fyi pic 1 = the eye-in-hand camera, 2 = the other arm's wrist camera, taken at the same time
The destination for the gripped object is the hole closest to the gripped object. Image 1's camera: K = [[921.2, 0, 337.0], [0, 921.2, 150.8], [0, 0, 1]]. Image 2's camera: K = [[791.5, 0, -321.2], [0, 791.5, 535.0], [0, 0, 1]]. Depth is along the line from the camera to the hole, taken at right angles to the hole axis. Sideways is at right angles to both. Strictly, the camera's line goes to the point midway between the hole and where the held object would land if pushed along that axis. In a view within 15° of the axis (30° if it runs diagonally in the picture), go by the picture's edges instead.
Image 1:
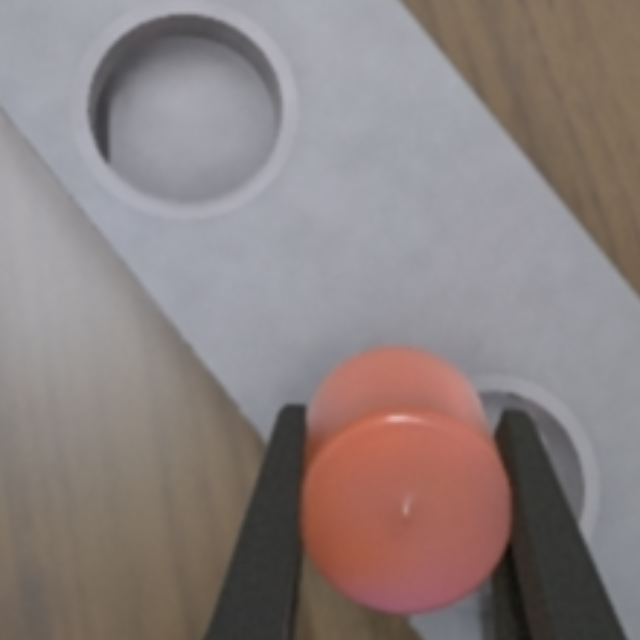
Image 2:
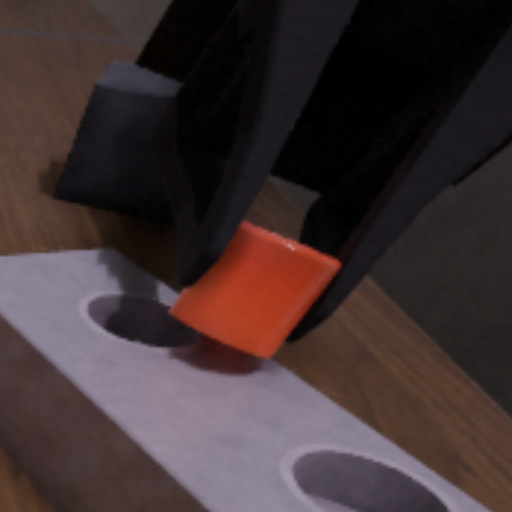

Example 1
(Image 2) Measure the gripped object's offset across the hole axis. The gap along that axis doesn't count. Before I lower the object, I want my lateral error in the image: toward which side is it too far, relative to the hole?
The right.

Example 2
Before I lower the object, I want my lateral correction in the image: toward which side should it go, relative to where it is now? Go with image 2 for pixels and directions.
The left.

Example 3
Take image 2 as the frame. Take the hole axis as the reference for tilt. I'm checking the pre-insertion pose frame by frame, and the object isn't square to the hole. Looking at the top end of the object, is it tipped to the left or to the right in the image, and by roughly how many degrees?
To the right, about 8°

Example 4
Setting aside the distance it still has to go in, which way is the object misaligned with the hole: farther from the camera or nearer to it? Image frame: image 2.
Nearer

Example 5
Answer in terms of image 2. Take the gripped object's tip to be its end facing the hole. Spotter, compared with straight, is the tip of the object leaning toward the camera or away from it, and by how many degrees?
Toward the camera, 16°

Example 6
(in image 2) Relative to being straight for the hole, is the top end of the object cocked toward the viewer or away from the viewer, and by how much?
Away from the viewer, 16°

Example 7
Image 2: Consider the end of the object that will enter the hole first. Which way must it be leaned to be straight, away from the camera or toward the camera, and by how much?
Away from the camera, 16°
